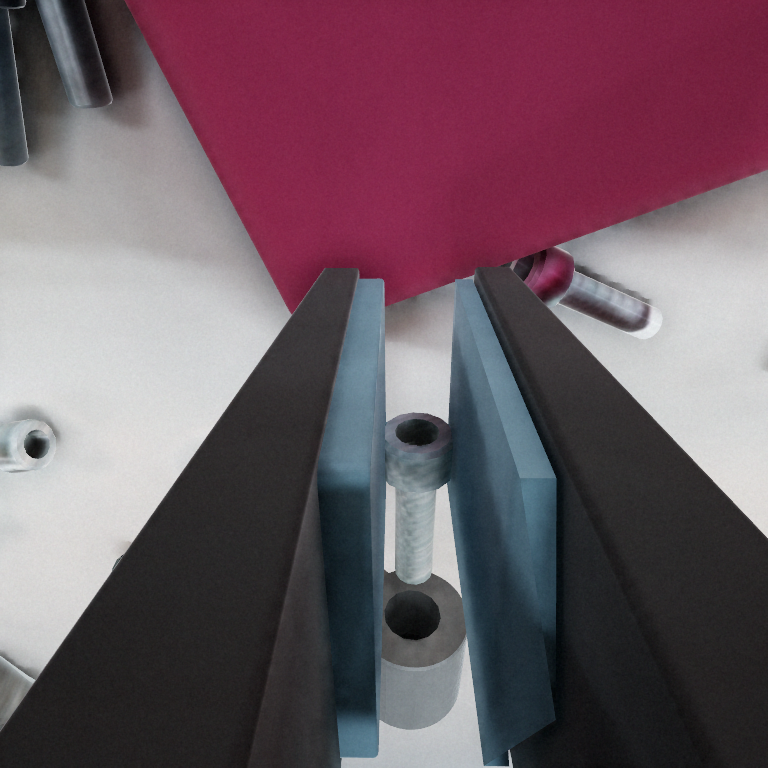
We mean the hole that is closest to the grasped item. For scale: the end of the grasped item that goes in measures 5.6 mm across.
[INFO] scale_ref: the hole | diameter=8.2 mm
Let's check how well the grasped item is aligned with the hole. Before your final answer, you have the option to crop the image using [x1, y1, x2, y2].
[220, 370, 580, 730]
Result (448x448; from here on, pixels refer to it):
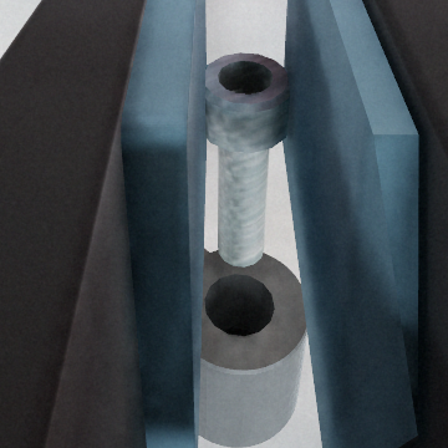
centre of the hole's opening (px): (239, 303)
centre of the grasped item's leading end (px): (240, 250)
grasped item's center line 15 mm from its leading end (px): (243, 158)
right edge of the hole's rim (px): (274, 306)
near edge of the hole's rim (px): (237, 336)
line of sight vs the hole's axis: 35 deg
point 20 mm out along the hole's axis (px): (246, 180)

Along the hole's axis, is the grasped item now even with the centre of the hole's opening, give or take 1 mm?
no
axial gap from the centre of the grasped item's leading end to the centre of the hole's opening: 3.3 mm
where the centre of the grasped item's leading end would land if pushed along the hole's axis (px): (239, 268)
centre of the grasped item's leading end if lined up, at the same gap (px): (240, 285)

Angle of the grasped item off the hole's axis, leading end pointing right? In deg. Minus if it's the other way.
1

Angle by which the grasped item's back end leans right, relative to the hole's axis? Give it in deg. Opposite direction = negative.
-1

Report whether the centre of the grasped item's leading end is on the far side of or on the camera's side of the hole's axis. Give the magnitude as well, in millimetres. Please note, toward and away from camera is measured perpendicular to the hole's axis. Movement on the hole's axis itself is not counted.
4.9 mm to the far side

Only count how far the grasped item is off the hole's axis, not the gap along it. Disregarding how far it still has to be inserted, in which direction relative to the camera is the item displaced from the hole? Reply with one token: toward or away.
away
